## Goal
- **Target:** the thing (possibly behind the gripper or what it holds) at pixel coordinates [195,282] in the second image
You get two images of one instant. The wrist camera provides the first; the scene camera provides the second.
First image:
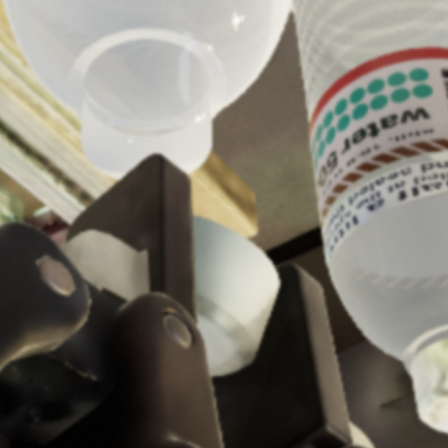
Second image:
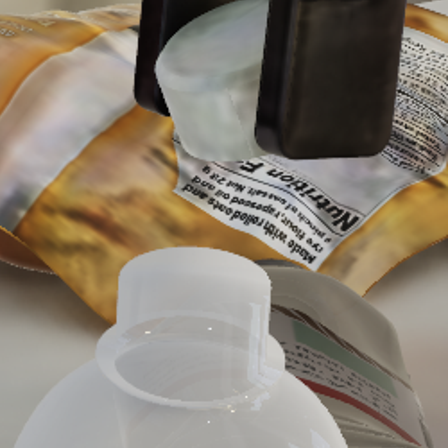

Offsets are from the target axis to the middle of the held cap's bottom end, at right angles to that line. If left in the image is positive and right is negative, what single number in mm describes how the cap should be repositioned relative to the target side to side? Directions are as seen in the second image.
+9.0 mm

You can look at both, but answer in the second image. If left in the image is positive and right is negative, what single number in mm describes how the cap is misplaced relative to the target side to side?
-9.0 mm

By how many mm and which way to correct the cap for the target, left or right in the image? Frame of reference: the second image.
9.0 mm left

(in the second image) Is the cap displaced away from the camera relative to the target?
Yes

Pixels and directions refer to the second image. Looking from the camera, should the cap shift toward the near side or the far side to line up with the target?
Near side

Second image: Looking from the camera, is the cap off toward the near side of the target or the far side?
Far side

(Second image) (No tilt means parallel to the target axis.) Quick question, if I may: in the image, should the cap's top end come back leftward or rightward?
It should come back 21° rightward.

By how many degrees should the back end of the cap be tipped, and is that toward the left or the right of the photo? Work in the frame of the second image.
21°, toward the right.

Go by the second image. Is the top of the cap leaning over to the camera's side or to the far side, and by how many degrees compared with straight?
To the camera's side, 3 degrees.
